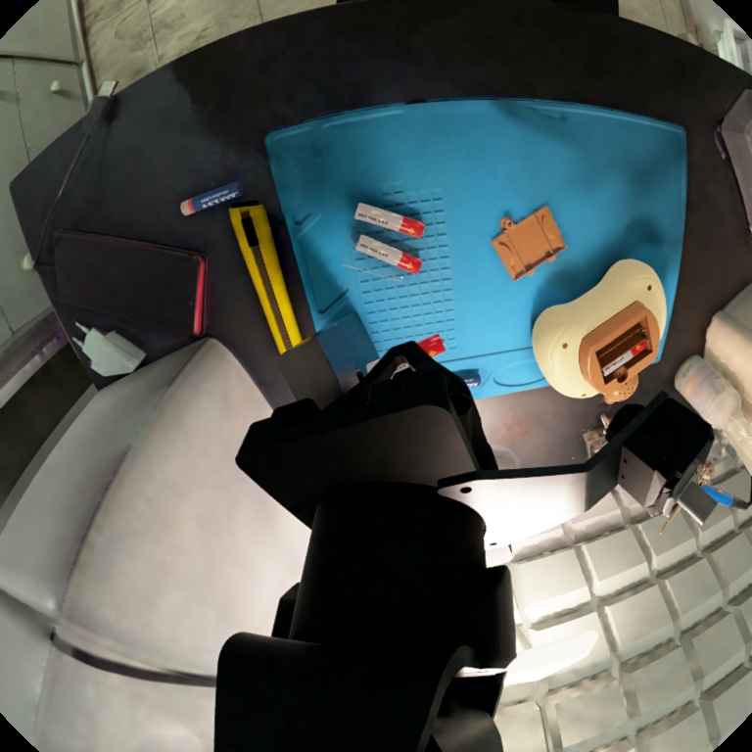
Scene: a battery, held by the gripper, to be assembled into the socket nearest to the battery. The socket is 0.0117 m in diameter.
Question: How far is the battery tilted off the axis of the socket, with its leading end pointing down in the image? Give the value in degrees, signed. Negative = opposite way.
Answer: 0

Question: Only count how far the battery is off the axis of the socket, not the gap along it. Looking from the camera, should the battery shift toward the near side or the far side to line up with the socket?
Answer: Near side

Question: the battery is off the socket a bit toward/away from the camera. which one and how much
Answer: away, 10.1 mm

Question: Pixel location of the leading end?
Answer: [370, 373]

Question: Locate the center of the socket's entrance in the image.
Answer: [360, 377]

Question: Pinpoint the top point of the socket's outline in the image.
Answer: [356, 367]

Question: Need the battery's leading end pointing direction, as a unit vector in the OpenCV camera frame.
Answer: [-0.90, 0.39, 0.22]

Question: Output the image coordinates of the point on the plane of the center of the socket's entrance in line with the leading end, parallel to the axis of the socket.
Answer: [365, 375]

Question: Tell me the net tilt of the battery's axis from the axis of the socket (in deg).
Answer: 1 degree
